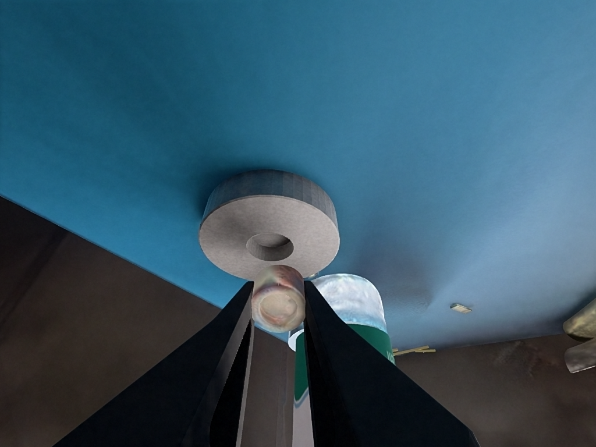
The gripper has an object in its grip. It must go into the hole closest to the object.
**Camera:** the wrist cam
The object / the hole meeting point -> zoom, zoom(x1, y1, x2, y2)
zoom(180, 180, 350, 350)
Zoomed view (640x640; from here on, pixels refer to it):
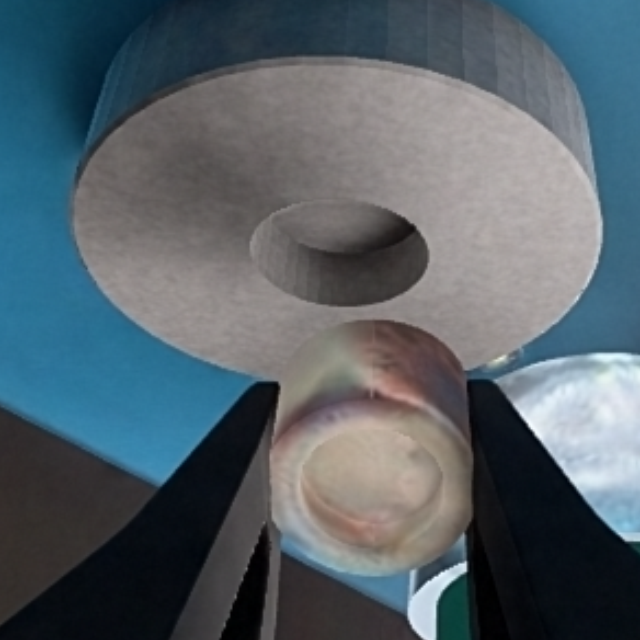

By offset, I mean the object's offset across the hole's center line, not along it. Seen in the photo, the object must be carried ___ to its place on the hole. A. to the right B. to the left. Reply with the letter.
B

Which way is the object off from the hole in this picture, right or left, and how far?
Right, 5.1 mm

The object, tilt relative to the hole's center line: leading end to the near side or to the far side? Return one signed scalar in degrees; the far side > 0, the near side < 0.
23

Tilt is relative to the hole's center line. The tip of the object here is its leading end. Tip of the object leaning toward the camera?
No

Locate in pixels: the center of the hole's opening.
(339, 256)

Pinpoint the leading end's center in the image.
(374, 397)

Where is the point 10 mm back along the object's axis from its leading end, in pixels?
(371, 456)

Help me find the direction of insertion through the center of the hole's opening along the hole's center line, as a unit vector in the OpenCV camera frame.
[-0.01, -0.74, 0.67]

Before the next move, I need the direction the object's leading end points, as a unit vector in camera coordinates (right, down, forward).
[-0.03, -0.41, 0.91]

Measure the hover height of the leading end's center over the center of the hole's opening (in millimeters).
19.8

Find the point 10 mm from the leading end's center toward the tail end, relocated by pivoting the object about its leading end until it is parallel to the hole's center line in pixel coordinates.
(371, 480)

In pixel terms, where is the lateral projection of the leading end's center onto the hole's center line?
(329, 394)

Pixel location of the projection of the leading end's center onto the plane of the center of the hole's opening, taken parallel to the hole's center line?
(379, 260)
